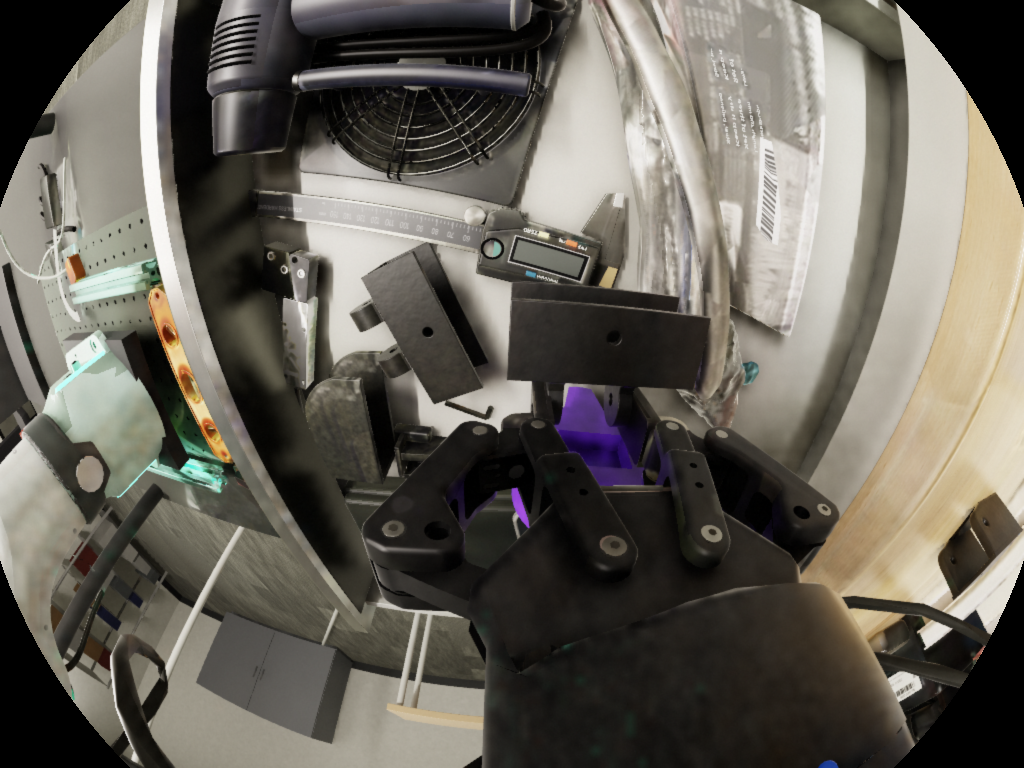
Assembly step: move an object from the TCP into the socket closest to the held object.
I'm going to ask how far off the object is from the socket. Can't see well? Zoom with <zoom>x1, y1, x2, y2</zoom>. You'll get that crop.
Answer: <zoom>400, 220, 730, 550</zoom>
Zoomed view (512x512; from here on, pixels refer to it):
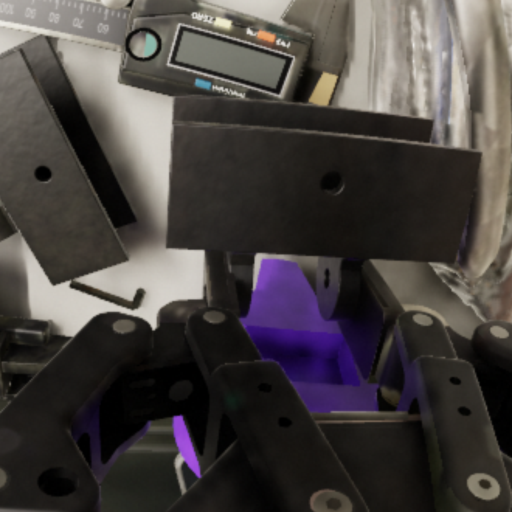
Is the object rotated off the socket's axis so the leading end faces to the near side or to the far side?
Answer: near side
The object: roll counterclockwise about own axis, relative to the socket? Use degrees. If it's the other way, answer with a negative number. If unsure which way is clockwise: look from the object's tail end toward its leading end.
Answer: 1.9
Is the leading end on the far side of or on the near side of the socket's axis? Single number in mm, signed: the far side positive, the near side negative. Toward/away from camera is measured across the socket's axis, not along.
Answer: -9.0
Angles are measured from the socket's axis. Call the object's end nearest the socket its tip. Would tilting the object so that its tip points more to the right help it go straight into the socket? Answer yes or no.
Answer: no
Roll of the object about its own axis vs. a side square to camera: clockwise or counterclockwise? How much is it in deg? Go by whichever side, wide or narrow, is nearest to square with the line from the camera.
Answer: 14.3° counterclockwise
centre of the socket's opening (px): (298, 354)
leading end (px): (281, 312)
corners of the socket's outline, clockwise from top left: (239, 324), (345, 334), (361, 386), (243, 377)
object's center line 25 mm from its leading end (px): (294, 235)
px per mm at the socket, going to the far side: 1.9
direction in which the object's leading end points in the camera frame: [-0.06, 0.89, 0.45]
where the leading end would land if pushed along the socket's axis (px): (267, 364)
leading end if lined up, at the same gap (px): (313, 304)
